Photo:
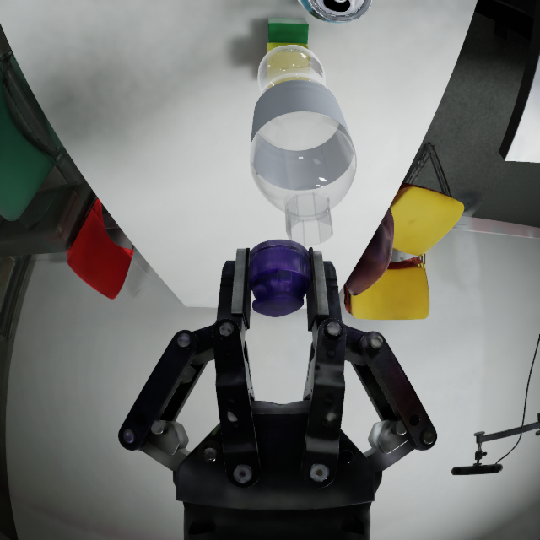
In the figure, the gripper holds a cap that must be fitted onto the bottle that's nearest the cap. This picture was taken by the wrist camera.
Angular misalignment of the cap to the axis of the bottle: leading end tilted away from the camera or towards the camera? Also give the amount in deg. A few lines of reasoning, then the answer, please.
If it were straight, the cap would be seen about 61° from end-on
It's seen about 55° from end-on
Its rear end leans 61 - 55 = 6° towards the camera, so its leading end points away from the camera
Answer: Away, 6 deg
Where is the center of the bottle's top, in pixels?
(310, 233)
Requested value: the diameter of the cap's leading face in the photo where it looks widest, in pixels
61 px
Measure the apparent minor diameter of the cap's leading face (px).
35 px
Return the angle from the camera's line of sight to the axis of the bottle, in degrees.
56 deg
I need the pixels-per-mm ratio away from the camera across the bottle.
1.0
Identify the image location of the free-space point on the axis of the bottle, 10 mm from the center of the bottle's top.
(311, 249)
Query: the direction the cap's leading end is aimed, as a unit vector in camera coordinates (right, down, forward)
[0.01, -0.85, 0.53]
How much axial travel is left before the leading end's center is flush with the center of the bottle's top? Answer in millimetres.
14.0 mm
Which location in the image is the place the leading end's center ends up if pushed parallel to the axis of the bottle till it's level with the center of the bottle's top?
(278, 235)
